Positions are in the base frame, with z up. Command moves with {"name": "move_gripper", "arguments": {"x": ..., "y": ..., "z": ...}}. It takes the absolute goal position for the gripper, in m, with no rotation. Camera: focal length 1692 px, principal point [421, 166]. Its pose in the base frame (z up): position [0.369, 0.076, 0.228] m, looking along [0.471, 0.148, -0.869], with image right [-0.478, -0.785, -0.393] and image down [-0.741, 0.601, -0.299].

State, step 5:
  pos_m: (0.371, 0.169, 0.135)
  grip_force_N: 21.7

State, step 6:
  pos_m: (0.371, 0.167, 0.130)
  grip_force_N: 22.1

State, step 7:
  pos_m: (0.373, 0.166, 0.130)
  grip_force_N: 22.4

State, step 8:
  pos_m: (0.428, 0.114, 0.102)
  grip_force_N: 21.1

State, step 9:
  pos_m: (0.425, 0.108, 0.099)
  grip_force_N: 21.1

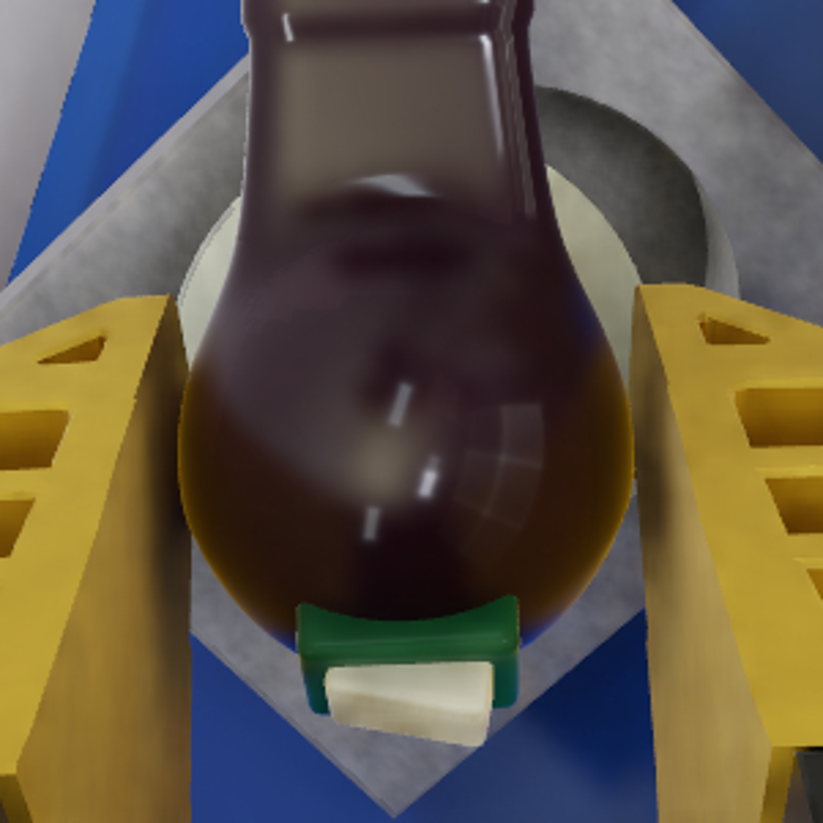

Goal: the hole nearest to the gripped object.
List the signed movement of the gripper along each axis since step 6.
(0.054, -0.059, -0.031)
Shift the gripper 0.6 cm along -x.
{"name": "move_gripper", "arguments": {"x": 0.419, "y": 0.108, "z": 0.099}}
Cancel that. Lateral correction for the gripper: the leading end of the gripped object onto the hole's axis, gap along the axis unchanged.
{"name": "move_gripper", "arguments": {"x": 0.422, "y": 0.099, "z": 0.097}}
